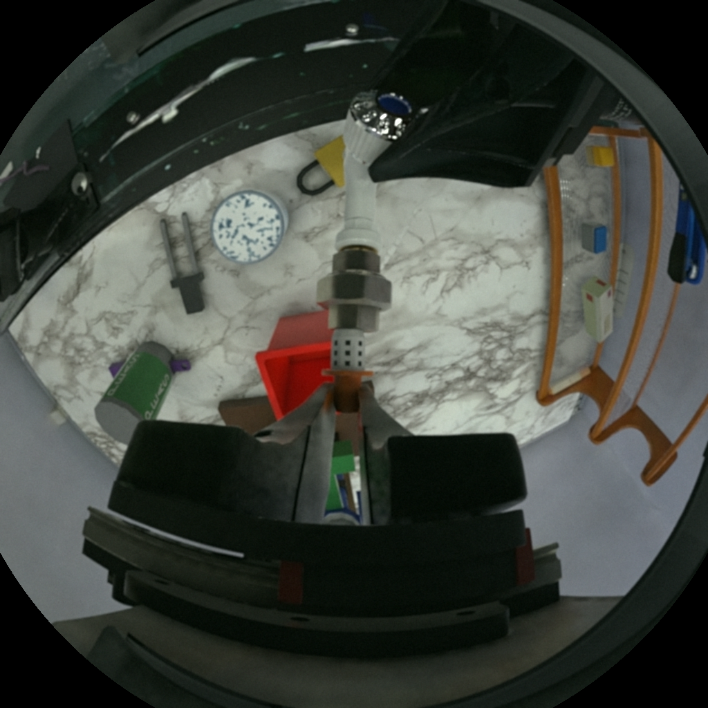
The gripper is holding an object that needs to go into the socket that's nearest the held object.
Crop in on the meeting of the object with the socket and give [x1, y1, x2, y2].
[270, 320, 390, 440]
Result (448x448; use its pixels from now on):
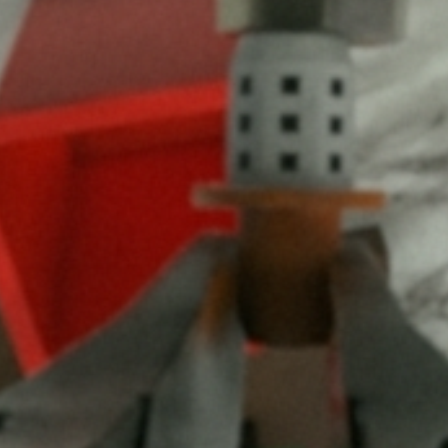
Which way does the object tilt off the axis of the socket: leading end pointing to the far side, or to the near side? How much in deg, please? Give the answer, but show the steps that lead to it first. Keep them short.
If it were straight, the object would be seen about 86° from end-on
It's seen about 83° from end-on
Its back end leans 86 - 83 = 3° to the near side, so its leading end points to the far side
So: 3° to the far side
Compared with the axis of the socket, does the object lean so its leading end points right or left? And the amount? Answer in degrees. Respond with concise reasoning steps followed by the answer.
Leading end at (294, 39)
30 mm back along its center line: (289, 257)
If it were straight, that would be at (285, 255)
The difference has a component of 4.0 px right
At about 7.23 px/mm, that's 4.0 / 7.23 = 0.6 mm
Its back end leans asin(0.6 / 30) = 1° that way, so its leading end points left
So: 1° left
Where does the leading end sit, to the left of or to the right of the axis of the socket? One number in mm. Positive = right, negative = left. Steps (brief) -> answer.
Leading end at (294, 39), socket at (312, 40)
Gap along the axis ≈ 0.4 mm
Pushed straight in, it lands at (294, 36)
Its miss has a component of 18.5 px left
Scale that way ≈ 7.06 px/mm
Offset = 18.5 / 7.06 = 2.6 mm
So: -2.6
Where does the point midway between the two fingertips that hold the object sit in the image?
(289, 226)
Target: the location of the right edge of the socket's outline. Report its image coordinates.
(378, 43)
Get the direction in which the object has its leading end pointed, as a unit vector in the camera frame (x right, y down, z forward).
[0.02, -1.00, 0.05]
